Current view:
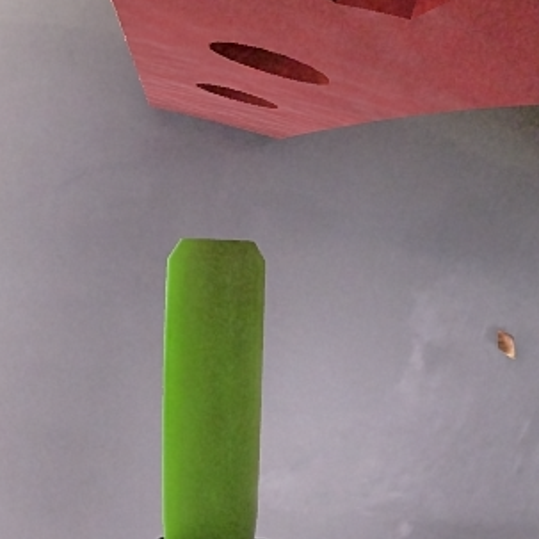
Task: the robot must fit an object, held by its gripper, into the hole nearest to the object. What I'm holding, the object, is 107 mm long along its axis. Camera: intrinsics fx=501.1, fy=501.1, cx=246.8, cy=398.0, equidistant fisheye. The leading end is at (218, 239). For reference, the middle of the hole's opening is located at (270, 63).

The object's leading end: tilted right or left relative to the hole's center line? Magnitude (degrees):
12.6 degrees left
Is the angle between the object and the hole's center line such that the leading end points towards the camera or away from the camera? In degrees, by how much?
8.2 degrees away
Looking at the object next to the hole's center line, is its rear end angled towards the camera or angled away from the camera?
towards
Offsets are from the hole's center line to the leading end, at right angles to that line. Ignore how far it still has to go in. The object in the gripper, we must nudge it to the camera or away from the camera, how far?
Away from the camera, 3.4 mm.
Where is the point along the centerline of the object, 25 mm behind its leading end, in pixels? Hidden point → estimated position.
(213, 391)
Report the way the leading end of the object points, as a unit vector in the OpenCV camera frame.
[0.04, -0.96, -0.29]
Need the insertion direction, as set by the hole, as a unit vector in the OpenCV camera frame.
[0.27, -0.88, -0.40]
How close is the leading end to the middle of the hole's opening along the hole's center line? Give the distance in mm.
30.6 mm
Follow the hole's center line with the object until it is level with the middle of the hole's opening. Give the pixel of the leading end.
(270, 58)
